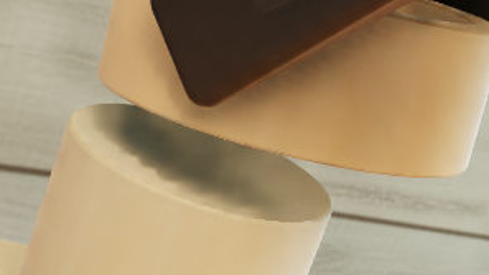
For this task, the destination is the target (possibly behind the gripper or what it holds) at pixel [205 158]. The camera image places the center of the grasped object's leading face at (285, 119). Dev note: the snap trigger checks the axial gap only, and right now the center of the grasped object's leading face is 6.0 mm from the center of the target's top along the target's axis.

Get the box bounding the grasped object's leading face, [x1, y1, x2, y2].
[97, 66, 466, 179]
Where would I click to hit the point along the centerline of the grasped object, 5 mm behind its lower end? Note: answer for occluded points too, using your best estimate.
(296, 74)
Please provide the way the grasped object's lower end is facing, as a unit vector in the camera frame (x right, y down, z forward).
[-0.26, 0.94, 0.23]
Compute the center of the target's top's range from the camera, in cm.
14.6 cm
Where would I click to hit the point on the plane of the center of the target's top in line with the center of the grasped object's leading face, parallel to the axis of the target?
(266, 169)
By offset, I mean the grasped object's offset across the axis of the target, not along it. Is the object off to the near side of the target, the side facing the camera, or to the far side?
far
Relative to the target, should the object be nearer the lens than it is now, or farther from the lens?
Nearer
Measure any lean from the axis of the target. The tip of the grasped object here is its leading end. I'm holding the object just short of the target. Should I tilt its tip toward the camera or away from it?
Away from the camera.
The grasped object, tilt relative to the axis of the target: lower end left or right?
right
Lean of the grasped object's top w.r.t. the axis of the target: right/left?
left
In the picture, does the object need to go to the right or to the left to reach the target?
It needs to go to the left.
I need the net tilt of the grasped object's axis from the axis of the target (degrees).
8 deg
